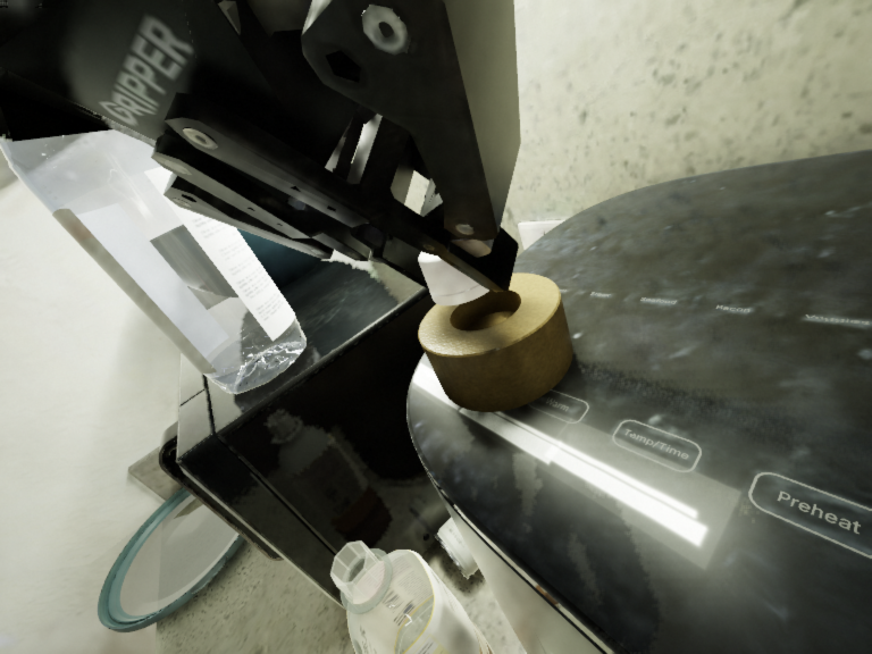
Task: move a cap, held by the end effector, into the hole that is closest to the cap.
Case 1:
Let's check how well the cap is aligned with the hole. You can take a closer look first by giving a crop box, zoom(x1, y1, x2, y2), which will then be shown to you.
zoom(400, 200, 570, 370)
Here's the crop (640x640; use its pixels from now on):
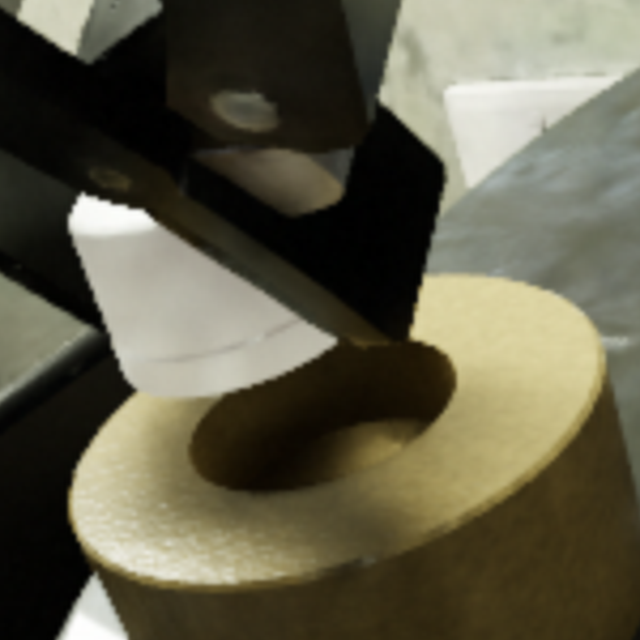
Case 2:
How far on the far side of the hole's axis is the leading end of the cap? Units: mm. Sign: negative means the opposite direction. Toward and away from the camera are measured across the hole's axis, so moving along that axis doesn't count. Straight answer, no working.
6
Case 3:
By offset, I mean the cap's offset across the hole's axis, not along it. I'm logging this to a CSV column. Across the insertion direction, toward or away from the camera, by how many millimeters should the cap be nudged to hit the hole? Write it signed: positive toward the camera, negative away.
6
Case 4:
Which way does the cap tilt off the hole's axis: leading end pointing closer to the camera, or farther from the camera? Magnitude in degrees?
closer, 0.9°
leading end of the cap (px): (246,330)
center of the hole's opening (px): (318,409)
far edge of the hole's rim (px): (296,354)
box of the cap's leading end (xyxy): [126, 268, 371, 399]
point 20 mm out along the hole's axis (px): (261,251)
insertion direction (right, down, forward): [0.37, 0.80, 0.47]
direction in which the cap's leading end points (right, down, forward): [0.35, 0.82, 0.46]
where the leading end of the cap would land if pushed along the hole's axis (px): (272,400)
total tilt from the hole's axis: 1.3°
